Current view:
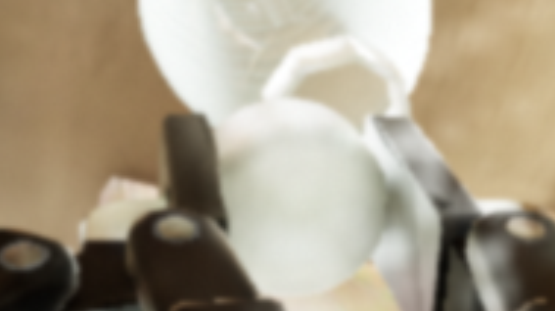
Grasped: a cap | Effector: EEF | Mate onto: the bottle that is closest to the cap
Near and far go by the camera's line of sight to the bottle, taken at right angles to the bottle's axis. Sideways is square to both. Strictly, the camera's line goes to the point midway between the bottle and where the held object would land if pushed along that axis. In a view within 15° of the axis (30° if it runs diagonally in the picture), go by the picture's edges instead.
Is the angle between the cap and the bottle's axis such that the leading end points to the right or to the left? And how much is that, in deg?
3° left

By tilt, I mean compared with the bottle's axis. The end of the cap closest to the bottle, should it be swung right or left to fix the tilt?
It should be swung right.

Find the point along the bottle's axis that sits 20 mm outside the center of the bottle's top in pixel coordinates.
[371, 180]

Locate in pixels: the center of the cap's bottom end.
[282, 183]

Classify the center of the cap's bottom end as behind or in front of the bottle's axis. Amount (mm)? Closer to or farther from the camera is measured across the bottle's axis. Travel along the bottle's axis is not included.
3 mm behind

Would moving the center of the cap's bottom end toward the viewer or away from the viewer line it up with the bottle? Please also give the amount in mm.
3 mm toward

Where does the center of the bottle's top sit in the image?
[341, 120]

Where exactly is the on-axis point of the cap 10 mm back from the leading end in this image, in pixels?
[293, 208]

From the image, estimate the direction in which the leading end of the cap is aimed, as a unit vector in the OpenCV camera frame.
[-0.02, -0.26, 0.97]

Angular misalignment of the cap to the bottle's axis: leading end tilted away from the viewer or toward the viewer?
Away

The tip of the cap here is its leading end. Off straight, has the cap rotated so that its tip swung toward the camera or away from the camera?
Away from the camera

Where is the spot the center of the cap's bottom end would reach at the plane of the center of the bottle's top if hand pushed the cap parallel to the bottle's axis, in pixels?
[274, 160]

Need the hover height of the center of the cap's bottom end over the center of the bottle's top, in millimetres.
8

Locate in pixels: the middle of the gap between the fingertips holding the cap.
[279, 169]
